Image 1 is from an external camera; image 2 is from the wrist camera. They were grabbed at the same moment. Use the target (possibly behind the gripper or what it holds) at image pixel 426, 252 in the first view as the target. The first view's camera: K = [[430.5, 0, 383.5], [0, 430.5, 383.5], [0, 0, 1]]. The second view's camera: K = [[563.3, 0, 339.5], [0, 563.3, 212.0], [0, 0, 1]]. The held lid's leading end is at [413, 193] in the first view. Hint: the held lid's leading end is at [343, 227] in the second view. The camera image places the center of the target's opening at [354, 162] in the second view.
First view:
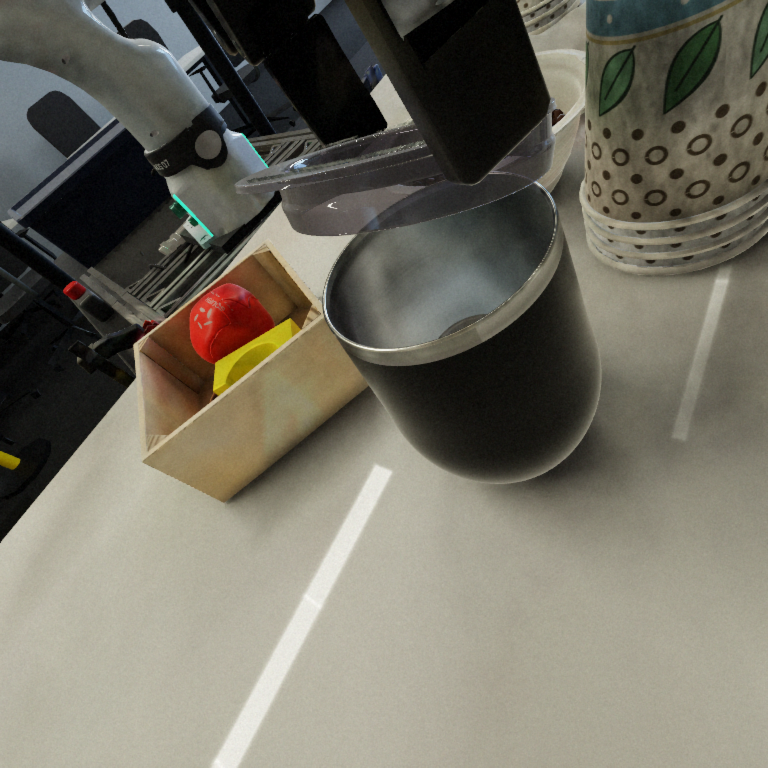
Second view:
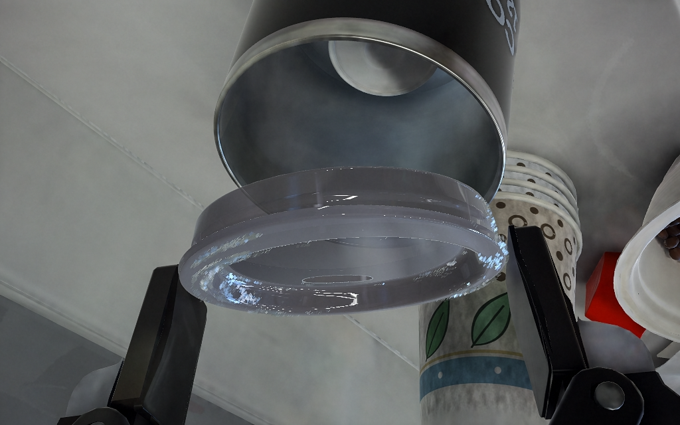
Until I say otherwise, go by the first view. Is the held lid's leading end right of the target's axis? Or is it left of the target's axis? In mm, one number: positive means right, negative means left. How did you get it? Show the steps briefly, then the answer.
Leading end at [413, 193], target at [426, 252]
Gap along the axis ≈ 19.4 mm
Pushed straight in, it lands at [437, 245]
Its miss has a component of 12.8 px right
Scale that way ≈ 3.22 px/mm
Offset = 12.8 / 3.22 = 4.0 mm
=> 4.0
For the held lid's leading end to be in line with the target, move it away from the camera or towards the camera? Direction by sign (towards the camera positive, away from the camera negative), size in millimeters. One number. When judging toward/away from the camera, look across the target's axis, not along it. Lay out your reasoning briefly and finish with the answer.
The first view: leading end at [413, 193], target at [426, 252]
The second view: leading end at [343, 227], target at [354, 162]
Let g be the gap along the axis, d the offset away from the first view's camera, and s the offset to the right in the first view
s ≈ 4.0 mm
In the first view it looks 16.4 mm out along the axis: 0.83 g + 0.55 d - 0.01 s = 16.4
In the second view it looks 0.5 mm across the axis (right is positive): 1.0 d = 0.5
Solving: g = 19.5 mm, d = 0.5 mm
=> 0.5
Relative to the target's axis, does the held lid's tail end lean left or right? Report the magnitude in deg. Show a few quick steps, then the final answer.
Leading end at [413, 193]
10 mm back along its center line: [407, 154]
If it were straight, that would be at [398, 161]
The difference has a component of 10.3 px right
At about 3.82 px/mm, that's 10.3 / 3.82 = 2.7 mm
Its tail end leans asin(2.7 / 10) = 16° that way, so its leading end points left
=> Right, 16°
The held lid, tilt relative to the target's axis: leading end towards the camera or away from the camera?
Towards
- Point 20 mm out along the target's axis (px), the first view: [400, 199]
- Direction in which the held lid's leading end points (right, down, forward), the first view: [0.22, 0.81, 0.54]
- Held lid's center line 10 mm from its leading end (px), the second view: [345, 264]
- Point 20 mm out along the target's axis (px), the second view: [342, 219]
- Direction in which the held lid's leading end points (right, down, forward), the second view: [-0.06, -0.93, 0.36]
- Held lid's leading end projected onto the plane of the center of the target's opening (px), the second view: [354, 172]
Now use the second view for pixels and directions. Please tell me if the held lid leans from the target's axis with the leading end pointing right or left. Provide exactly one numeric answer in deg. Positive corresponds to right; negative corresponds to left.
-15
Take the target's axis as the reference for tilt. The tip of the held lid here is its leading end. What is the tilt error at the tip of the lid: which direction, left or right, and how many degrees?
Left, 15°
